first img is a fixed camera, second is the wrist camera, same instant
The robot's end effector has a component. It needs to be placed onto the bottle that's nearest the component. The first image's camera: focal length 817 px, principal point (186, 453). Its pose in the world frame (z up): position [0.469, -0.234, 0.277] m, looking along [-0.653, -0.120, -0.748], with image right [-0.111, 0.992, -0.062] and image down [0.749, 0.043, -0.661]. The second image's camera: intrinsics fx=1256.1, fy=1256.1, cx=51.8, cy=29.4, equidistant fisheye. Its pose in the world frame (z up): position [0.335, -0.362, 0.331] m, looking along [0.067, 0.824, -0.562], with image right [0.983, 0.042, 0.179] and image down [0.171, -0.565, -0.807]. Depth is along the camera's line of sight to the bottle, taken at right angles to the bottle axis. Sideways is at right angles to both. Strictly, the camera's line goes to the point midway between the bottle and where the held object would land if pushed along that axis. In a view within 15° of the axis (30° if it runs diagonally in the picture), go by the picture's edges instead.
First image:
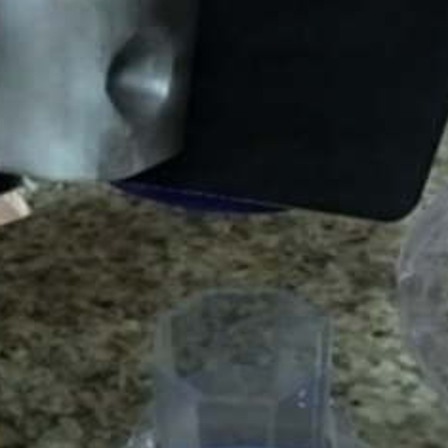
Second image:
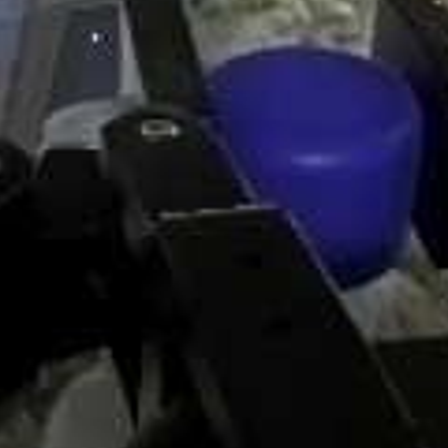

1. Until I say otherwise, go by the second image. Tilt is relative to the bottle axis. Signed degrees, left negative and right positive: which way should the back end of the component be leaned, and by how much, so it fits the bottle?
+15°
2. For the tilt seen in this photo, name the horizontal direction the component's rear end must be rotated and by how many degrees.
Right, 15°
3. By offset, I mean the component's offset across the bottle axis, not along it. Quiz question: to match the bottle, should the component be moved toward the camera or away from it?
Away from it
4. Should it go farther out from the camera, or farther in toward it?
Farther out from the camera, 8.1 mm.
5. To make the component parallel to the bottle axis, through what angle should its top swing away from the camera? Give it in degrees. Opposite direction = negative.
-2
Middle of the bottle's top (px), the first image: (242, 340)
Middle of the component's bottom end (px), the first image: (208, 168)
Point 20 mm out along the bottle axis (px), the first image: (240, 197)
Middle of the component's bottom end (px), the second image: (297, 228)
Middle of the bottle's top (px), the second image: (323, 304)
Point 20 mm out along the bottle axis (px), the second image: (370, 202)
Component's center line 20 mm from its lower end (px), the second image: (306, 93)
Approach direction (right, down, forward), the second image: [-0.18, 0.81, 0.56]
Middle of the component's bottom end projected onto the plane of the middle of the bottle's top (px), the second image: (258, 318)
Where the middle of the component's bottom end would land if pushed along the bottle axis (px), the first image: (214, 289)
